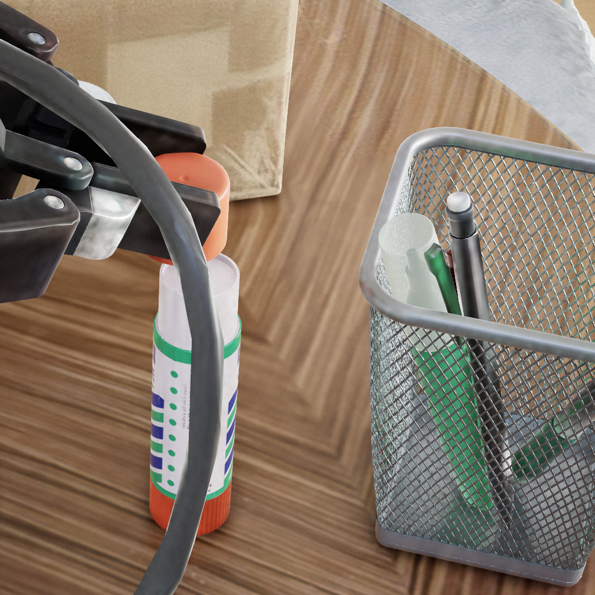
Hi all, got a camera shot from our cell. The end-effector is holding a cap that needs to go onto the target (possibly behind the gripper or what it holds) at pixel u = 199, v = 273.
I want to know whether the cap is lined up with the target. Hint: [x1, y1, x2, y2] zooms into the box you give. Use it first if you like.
[60, 110, 290, 340]
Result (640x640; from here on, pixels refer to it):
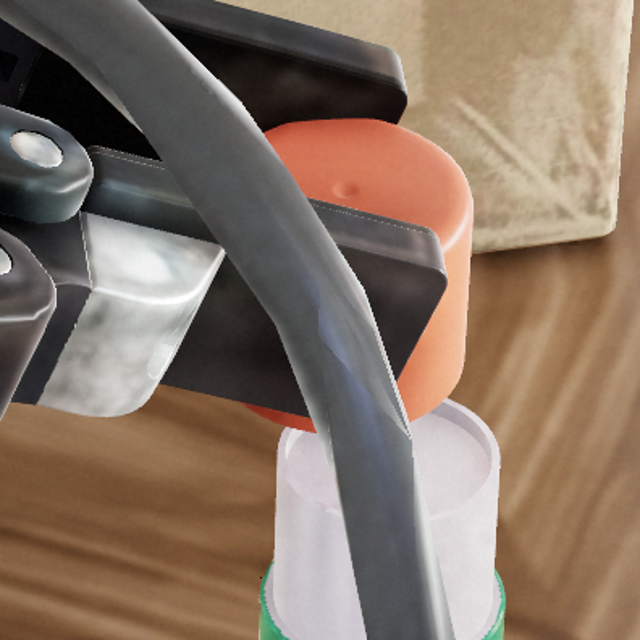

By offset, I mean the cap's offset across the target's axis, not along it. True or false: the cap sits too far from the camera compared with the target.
True

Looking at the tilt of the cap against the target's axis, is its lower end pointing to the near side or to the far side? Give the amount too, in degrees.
Far side, 3 deg

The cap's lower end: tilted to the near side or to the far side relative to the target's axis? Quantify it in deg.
Far side, 3 deg

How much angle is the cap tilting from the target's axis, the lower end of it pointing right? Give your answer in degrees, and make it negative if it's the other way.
-1

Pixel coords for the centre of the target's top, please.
(389, 454)

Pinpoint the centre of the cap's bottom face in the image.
(337, 352)

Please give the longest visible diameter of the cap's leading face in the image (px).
254 px

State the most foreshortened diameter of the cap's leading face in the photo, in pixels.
165 px

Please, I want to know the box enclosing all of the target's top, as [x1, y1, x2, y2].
[277, 386, 500, 525]

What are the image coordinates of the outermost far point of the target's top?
(391, 385)

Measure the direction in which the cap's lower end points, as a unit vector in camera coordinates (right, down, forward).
[-0.08, 0.73, 0.67]

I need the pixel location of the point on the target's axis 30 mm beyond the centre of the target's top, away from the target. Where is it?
(399, 221)

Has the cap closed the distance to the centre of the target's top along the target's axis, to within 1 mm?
No

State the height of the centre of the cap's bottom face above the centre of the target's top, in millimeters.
12.2 mm

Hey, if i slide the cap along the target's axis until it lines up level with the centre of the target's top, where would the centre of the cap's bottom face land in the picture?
(333, 444)

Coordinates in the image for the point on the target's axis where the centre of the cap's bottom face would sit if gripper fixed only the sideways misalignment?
(393, 362)

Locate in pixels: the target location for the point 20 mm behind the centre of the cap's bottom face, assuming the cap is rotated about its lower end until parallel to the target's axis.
(342, 194)
